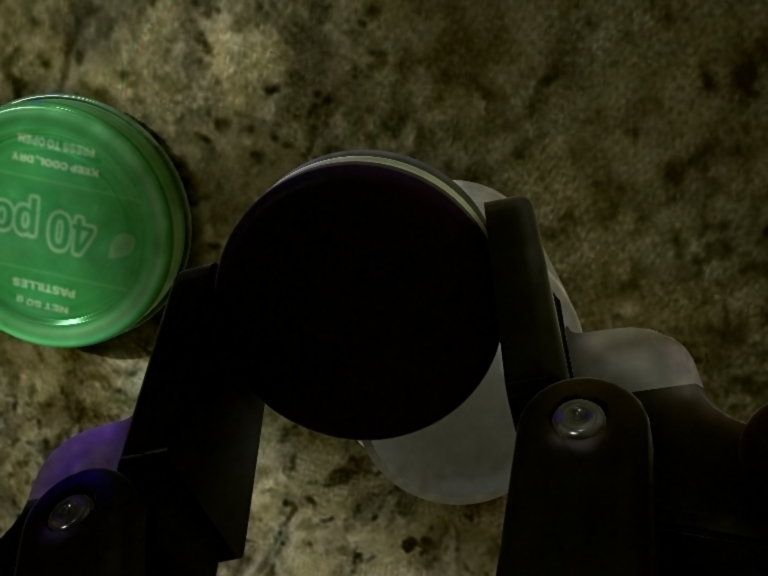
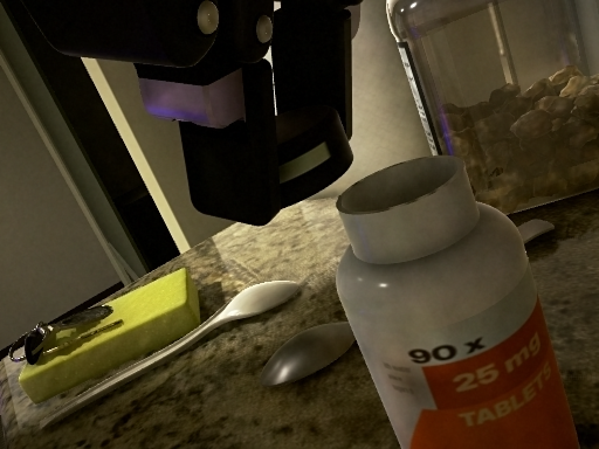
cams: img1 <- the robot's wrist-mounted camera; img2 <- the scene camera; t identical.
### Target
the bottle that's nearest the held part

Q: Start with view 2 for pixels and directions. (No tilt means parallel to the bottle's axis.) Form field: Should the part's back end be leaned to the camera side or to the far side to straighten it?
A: The back end should be leaned 3° to the far side.

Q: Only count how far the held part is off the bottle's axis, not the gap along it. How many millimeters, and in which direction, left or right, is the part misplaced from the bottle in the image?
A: 28 mm, left

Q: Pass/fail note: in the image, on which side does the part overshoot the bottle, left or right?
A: Left

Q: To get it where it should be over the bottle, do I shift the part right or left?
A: right

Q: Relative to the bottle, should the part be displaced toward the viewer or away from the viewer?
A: Toward the viewer

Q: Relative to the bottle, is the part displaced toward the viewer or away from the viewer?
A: Away from the viewer
